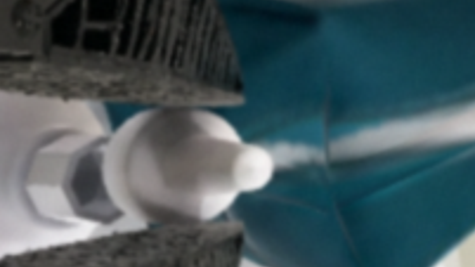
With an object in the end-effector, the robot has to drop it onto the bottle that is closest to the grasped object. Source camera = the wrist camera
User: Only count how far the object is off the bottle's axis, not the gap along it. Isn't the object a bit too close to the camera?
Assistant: No
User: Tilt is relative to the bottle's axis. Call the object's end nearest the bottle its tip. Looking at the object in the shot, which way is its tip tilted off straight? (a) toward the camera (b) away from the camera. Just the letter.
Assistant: b
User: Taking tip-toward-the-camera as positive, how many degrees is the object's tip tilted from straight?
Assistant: -17 degrees
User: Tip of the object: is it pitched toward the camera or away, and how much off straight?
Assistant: Away, 17°
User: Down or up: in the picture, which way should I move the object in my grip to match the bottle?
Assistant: down
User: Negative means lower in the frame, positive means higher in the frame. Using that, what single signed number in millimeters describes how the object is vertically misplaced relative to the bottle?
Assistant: +3 mm
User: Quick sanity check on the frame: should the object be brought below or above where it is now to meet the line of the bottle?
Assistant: Below
